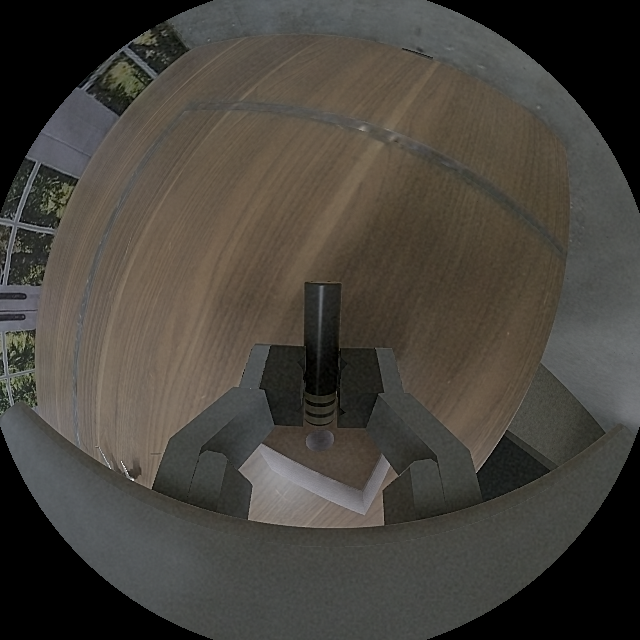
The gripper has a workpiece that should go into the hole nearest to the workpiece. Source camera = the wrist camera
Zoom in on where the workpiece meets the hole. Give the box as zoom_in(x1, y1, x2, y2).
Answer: zoom_in(190, 290, 410, 510)
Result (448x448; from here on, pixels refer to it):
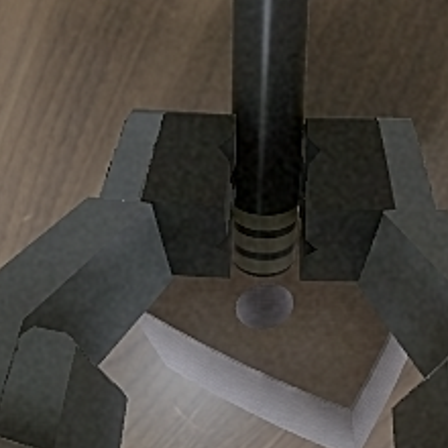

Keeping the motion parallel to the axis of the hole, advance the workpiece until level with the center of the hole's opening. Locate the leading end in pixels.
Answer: (277, 314)

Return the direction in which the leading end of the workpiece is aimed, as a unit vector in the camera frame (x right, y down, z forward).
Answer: [-0.03, 0.97, 0.24]

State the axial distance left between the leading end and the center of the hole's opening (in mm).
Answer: 15.4 mm

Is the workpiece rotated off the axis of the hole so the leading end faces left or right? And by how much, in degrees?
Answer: Left, 13.3°

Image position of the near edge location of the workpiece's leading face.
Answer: (270, 283)

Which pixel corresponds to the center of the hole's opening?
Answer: (264, 305)

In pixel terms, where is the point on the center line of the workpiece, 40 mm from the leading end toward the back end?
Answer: (270, 17)

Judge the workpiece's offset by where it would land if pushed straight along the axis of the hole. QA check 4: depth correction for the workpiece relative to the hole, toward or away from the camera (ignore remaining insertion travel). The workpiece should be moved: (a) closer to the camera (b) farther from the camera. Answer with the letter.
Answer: b

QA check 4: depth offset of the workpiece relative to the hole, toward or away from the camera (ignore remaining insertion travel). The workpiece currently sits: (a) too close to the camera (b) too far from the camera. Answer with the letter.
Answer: a

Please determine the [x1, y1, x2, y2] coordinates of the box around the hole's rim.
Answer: [236, 283, 293, 329]

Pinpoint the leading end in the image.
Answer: (262, 263)

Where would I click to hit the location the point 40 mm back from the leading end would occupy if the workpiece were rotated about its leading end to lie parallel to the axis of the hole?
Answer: (204, 38)

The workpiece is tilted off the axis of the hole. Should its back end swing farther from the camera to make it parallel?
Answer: No

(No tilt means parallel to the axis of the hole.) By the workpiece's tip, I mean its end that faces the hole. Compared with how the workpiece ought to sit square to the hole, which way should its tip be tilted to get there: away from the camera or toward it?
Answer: Away from the camera

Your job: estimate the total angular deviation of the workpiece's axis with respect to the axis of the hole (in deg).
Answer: 16.0°
